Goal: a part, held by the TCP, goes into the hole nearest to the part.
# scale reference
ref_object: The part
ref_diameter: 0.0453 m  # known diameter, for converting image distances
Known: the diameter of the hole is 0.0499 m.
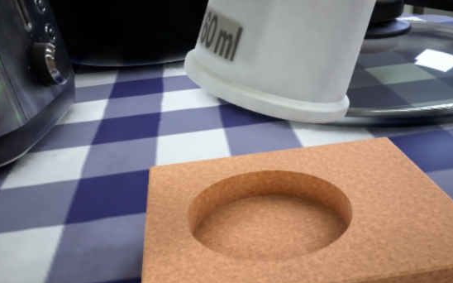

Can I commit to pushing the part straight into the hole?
Not yet. Swing the part's upper end 19.5° left, pivoting on its leading end. Move the part 1.9 mm to the near side. Then push it straight in.
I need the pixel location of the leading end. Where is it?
[265, 88]
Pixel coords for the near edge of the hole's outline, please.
[270, 260]
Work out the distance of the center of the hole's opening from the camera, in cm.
14.7 cm
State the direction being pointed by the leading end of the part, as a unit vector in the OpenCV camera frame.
[-0.26, 0.87, 0.42]
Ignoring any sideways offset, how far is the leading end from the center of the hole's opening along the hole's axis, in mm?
37.3 mm
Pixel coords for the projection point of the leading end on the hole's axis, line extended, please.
[261, 90]
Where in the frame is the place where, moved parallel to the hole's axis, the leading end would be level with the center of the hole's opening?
[271, 205]
